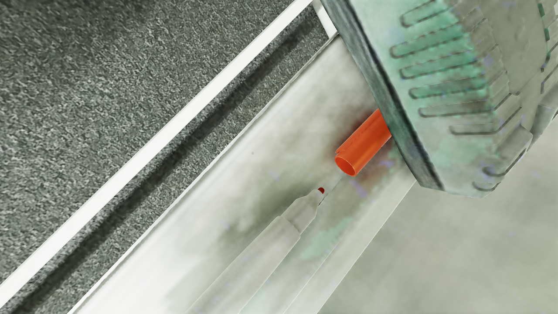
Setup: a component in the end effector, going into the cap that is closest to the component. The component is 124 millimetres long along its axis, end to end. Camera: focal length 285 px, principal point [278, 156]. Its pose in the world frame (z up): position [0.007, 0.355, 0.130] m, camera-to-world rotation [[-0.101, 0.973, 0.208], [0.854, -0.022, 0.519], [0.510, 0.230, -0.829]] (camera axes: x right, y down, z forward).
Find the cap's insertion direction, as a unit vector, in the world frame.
[-0.66, 0.75, -0.01]

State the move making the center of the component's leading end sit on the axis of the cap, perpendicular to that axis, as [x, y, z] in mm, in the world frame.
[0.0, 0.0, 0.4]

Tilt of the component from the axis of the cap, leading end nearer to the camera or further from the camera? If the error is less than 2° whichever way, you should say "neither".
Further

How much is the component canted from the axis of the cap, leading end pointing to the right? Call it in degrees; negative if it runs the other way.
-2

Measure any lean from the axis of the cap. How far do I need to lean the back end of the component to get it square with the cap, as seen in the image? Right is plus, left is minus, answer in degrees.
-2°

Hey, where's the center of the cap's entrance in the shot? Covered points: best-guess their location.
[344, 166]

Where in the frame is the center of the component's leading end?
[322, 188]

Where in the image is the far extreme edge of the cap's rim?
[341, 169]

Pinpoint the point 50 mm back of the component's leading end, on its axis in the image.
[261, 257]

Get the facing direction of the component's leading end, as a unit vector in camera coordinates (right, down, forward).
[0.66, -0.61, 0.44]

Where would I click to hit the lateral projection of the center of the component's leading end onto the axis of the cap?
[323, 188]

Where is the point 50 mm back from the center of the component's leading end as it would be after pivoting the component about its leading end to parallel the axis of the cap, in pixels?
[258, 255]

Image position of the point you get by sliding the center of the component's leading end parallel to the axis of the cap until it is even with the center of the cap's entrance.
[344, 166]
